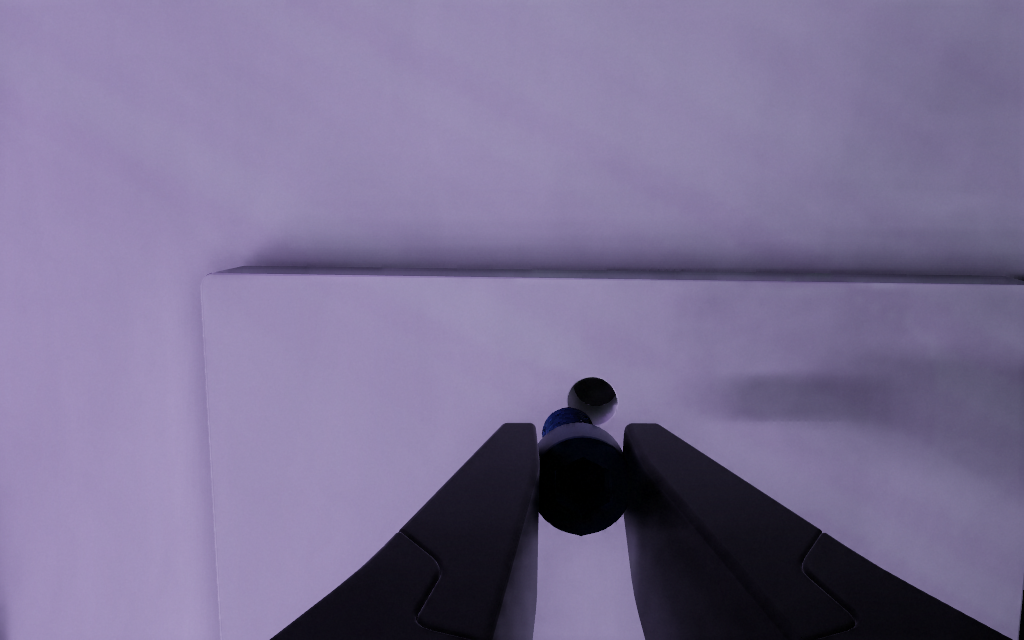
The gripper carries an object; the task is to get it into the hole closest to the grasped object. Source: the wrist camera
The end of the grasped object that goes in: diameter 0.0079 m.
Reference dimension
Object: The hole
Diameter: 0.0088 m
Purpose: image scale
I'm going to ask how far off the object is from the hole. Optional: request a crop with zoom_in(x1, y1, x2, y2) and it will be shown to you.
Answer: zoom_in(470, 310, 680, 520)
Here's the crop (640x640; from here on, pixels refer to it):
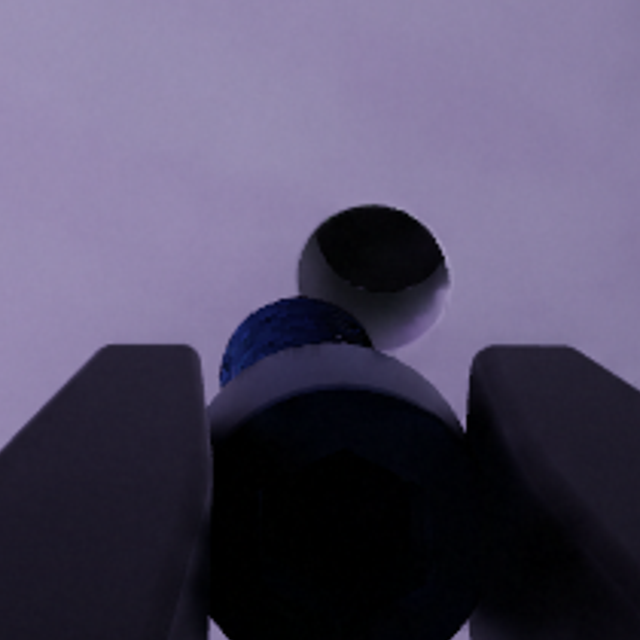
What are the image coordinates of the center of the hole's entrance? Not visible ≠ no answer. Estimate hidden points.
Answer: [373, 278]
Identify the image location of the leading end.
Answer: [298, 372]
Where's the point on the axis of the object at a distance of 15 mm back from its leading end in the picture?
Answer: [319, 452]
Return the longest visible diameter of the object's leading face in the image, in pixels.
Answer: 159
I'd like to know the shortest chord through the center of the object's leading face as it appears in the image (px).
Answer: 154
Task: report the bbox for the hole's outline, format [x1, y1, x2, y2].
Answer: [299, 206, 448, 350]
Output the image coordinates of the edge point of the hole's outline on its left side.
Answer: [298, 276]
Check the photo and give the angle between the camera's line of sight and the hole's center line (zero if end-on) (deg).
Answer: 15
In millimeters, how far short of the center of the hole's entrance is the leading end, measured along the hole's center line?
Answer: Unclear when looking along the axis: about 18 to 34 mm. A look from the side would help.
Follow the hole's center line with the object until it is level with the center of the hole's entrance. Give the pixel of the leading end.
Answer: [330, 250]
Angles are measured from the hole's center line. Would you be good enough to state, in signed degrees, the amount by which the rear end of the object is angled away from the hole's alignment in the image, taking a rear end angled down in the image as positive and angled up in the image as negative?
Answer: -3°
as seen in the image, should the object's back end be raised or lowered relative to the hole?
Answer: it should be lowered.
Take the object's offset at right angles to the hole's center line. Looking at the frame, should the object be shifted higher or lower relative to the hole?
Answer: Lower
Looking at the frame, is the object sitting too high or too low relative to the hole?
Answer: Too high
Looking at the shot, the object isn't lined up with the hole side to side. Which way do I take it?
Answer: Right
